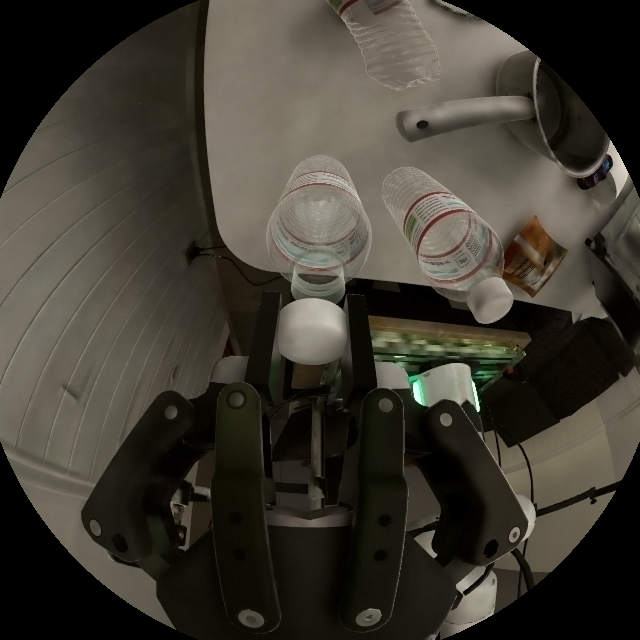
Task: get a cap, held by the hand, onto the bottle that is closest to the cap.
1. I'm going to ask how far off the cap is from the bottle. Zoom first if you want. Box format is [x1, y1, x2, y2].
[220, 230, 370, 380]
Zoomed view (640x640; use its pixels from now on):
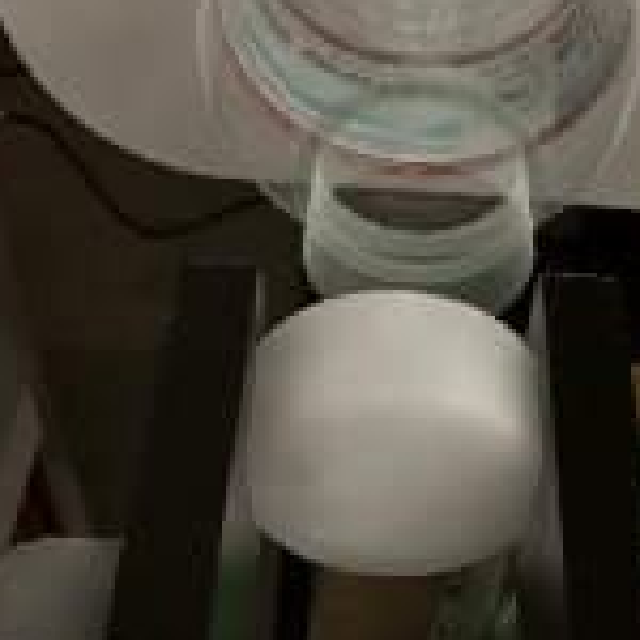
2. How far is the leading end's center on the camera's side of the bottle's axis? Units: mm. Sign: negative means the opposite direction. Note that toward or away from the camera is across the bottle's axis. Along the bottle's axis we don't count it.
-2
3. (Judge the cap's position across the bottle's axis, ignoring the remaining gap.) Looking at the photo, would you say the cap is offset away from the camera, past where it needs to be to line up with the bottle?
Yes
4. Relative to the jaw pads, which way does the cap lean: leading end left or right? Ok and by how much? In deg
0 degrees
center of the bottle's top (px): (419, 192)
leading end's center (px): (393, 400)
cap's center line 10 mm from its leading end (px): (391, 488)
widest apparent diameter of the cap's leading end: 299 px
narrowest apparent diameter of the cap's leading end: 196 px
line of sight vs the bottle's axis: 38 degrees
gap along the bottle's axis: 29 mm
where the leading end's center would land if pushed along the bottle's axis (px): (403, 204)
